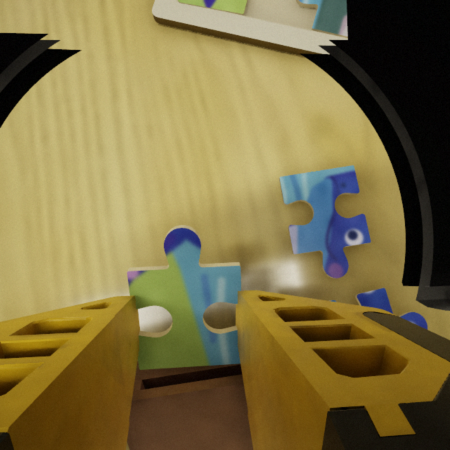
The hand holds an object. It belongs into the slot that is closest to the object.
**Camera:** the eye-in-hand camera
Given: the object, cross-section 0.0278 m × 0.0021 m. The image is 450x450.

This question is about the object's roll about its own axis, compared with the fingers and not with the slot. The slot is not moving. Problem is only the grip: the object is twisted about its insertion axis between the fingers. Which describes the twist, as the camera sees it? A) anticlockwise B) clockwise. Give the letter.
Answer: B
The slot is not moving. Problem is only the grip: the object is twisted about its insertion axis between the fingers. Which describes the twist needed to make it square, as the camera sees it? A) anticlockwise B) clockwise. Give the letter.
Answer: A
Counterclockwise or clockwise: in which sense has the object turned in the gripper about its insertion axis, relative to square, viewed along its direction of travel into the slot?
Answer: Clockwise
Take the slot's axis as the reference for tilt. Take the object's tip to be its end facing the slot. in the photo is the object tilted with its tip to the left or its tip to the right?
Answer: left
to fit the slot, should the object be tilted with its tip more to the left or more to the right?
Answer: right
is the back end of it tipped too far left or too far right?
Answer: right
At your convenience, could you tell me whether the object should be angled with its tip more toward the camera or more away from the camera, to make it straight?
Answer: Away
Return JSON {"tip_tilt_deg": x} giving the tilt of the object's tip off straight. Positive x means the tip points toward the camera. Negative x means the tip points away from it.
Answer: {"tip_tilt_deg": 3}
